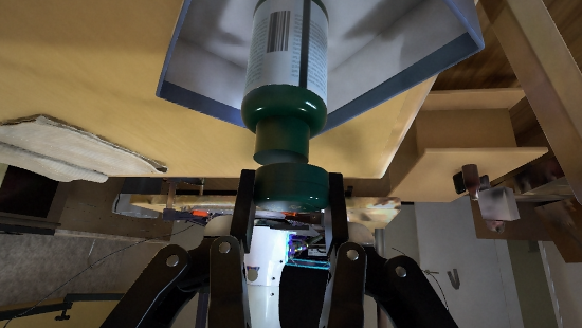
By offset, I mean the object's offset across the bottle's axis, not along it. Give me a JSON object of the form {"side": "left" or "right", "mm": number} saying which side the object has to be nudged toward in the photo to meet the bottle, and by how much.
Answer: {"side": "left", "mm": 7}
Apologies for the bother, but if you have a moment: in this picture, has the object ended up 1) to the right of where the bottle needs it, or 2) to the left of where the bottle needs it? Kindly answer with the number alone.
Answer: 1
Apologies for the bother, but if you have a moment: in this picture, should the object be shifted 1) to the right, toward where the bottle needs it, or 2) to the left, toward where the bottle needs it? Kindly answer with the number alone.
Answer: 2
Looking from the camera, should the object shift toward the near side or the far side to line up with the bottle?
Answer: Far side
